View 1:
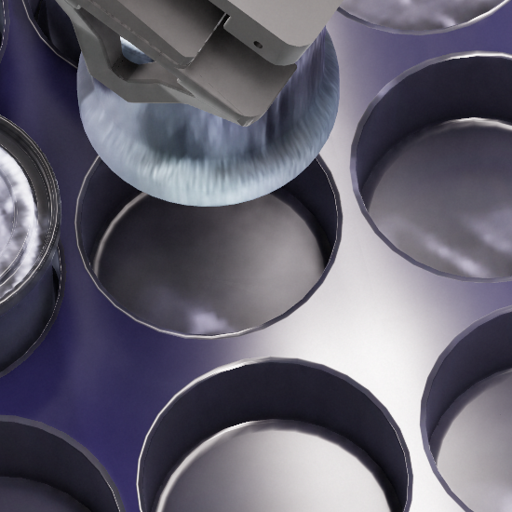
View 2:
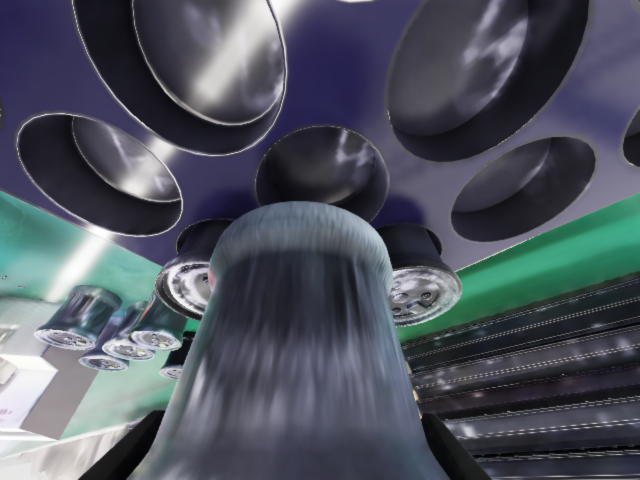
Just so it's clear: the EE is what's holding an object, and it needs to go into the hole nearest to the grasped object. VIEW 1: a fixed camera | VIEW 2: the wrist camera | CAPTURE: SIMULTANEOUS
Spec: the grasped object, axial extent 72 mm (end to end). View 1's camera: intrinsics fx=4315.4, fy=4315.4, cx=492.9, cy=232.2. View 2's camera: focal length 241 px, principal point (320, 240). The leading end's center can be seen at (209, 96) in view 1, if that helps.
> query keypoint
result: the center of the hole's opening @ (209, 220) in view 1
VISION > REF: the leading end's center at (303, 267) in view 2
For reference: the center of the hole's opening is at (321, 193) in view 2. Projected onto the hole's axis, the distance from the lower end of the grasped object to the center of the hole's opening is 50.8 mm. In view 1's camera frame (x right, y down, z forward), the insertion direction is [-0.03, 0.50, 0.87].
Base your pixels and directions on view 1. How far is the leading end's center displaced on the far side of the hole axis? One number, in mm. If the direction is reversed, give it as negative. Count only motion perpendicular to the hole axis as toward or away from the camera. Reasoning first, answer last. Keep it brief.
View 1: leading end at (209, 96), hole at (209, 220)
View 2: leading end at (303, 267), hole at (321, 193)
Let g be the gap along the axis, d the offset away from view 1's camera, and s the offset to the right in view 1
s ≈ 1.4 mm
In view 1 it looks 33.4 mm out along the axis: 0.5 g + 0.86 d = 33.4
In view 2 it looks -8.7 mm across the axis (right is positive): -0.87 d - 0.49 s = -8.7
Solving: g = 51.0 mm, d = 9.2 mm
Final answer: 9.2
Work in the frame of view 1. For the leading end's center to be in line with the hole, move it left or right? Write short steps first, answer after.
Leading end at (209, 96), hole at (209, 220)
Gap along the axis ≈ 50.8 mm
Pushed straight in, it lands at (213, 191)
Its miss has a component of 5.0 px right
Scale that way ≈ 3.57 px/mm
Offset = 5.0 / 3.57 = 1.4 mm
Final answer: left
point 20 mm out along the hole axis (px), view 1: (208, 183)
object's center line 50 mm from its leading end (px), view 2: (296, 408)
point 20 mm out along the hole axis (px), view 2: (321, 215)
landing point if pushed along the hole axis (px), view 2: (306, 198)
